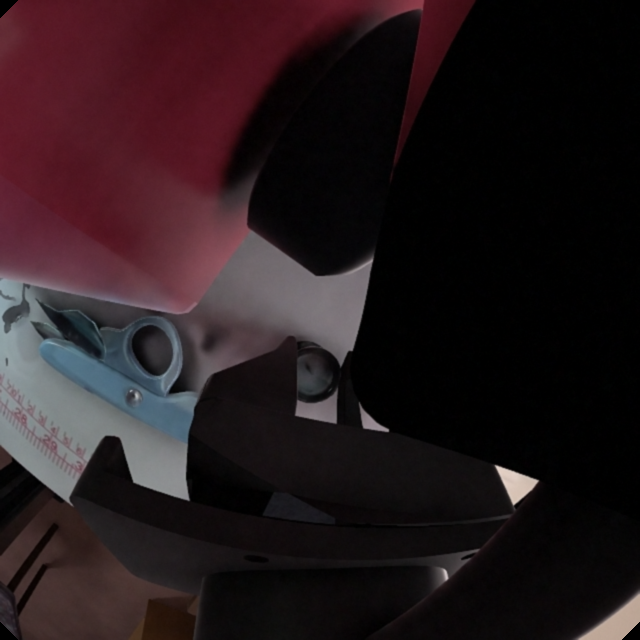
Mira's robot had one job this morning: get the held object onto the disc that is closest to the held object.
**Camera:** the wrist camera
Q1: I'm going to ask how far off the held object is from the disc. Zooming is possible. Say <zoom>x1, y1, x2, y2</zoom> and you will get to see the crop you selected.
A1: <zoom>230, 310, 350, 430</zoom>
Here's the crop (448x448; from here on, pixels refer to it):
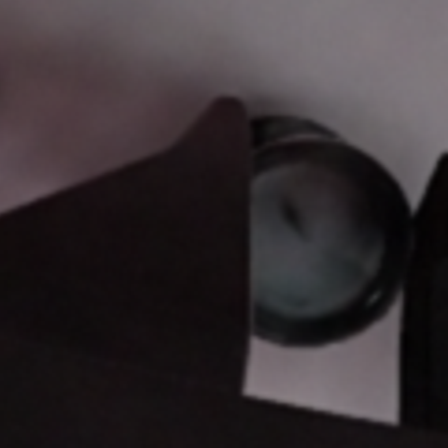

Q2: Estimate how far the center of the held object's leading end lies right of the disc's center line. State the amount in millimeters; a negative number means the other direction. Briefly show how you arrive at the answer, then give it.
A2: Leading end at [307, 241], disc at [280, 223]
Gap along the axis ≈ 15.6 mm
Pushed straight on, it lands at [278, 223]
Its miss has a component of 1.9 px left
Scale that way ≈ 7.02 px/mm
Offset = 1.9 / 7.02 = 0.3 mm
=> -0.3

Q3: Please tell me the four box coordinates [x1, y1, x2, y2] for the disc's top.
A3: [176, 118, 380, 326]

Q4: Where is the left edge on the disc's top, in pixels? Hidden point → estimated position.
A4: [175, 226]

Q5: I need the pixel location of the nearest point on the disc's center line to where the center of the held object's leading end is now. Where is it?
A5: [309, 241]
